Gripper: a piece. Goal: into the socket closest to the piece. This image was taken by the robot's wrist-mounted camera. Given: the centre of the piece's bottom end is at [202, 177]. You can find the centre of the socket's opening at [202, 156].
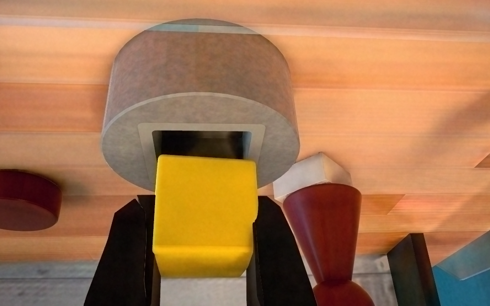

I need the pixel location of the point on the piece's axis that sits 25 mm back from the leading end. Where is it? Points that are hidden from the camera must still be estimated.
[202, 252]
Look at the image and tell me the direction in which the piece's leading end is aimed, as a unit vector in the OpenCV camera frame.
[-0.05, -0.86, 0.50]
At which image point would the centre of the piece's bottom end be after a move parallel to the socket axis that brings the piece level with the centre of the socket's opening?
[202, 161]
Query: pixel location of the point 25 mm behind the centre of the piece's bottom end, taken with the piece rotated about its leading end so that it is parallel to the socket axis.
[201, 251]
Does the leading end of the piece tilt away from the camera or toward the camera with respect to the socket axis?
toward
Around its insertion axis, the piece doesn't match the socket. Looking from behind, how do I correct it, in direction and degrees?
Counter-clockwise by 7°
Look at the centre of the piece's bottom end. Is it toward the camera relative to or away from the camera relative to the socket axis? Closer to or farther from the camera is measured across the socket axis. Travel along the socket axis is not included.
away
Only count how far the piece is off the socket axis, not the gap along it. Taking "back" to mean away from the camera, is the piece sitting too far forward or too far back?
too far back
